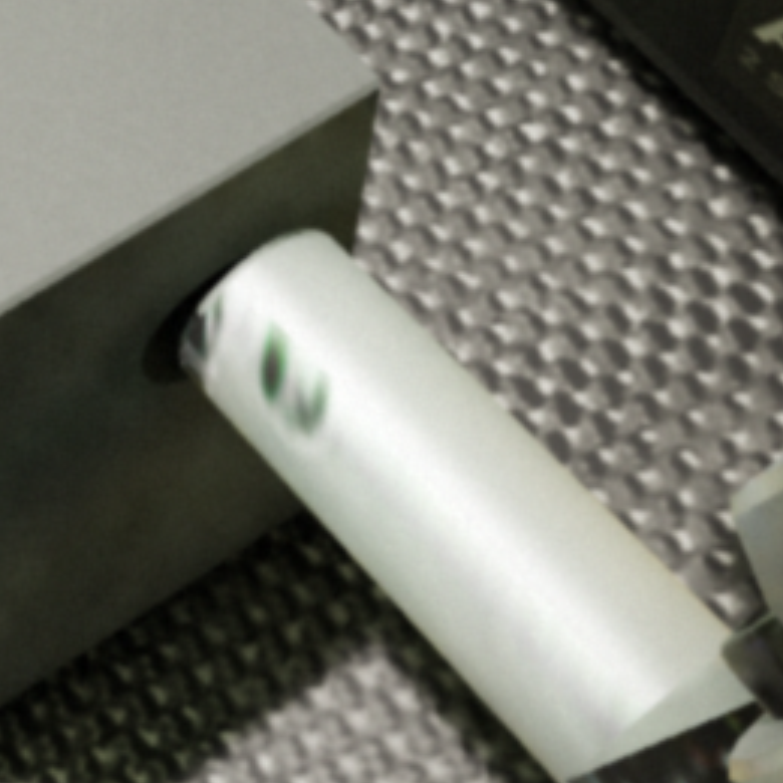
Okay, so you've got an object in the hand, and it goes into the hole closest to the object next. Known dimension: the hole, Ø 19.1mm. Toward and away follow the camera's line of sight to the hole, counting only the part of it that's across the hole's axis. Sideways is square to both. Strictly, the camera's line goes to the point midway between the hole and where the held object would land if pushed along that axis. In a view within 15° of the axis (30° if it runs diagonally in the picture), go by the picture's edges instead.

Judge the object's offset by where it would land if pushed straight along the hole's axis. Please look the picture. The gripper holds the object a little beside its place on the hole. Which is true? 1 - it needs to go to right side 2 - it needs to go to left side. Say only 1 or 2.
2
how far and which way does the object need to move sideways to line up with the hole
2.4 mm left
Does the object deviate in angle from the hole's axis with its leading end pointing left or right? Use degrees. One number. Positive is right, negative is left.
-4
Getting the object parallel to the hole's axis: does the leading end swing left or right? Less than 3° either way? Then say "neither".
right
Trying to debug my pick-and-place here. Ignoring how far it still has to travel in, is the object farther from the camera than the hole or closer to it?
Closer
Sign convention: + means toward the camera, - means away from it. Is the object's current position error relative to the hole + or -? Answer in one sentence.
The error is +.
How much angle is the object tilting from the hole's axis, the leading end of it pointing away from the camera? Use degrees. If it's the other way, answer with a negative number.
-3
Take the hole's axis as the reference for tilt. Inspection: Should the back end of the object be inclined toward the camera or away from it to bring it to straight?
The back end should be inclined 3° toward the camera.
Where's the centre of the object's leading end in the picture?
[249, 296]
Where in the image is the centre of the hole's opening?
[228, 314]
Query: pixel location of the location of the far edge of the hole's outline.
[252, 342]
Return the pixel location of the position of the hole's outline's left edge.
[146, 379]
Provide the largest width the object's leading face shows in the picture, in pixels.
197 px
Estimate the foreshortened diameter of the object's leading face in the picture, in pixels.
64 px
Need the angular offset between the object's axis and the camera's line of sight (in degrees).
71°
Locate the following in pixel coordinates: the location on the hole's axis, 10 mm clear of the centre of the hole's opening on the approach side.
[295, 397]
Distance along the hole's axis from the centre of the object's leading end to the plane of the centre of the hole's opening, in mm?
1.6 mm
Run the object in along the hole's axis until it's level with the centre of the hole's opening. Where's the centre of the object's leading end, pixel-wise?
[238, 283]
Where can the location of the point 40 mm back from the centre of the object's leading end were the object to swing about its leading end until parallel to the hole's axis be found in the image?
[561, 680]
